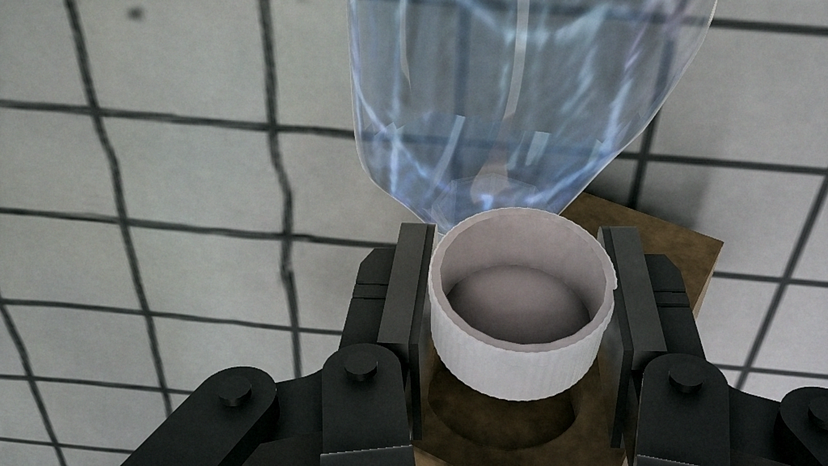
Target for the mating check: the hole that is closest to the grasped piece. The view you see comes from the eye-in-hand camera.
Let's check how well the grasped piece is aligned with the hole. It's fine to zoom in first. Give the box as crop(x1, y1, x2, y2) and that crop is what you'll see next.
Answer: crop(260, 106, 620, 466)
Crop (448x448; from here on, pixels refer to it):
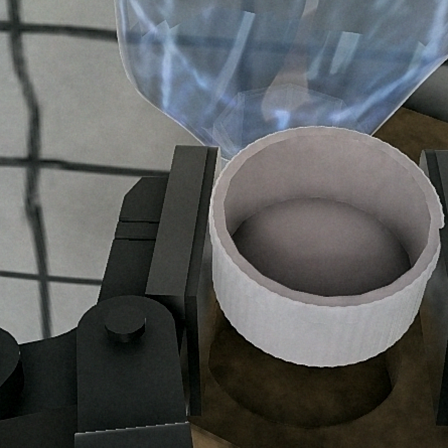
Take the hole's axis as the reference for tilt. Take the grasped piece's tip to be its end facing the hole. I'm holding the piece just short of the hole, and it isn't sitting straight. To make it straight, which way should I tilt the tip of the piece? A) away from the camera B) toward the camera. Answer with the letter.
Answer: B
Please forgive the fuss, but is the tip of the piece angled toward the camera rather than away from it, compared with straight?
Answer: No
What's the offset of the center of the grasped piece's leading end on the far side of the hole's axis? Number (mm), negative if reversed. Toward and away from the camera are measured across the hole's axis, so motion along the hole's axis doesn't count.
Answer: -1.9
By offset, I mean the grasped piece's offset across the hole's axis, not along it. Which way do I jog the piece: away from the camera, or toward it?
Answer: away
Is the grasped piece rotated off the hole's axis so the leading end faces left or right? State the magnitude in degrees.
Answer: 0 degrees
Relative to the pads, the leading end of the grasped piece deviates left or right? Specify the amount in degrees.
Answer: Left, 3 degrees
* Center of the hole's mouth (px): (302,343)
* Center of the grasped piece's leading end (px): (316,279)
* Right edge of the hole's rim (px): (401,361)
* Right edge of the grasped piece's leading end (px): (420,297)
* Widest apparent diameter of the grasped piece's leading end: 210 px
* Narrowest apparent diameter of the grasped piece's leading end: 170 px
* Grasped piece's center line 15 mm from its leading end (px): (325,217)
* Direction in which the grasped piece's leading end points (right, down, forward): [0.00, 0.66, 0.75]
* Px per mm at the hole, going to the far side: 4.8
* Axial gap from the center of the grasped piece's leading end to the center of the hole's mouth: 17.2 mm
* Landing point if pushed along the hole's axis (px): (304,353)
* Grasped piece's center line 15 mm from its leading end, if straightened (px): (327,206)
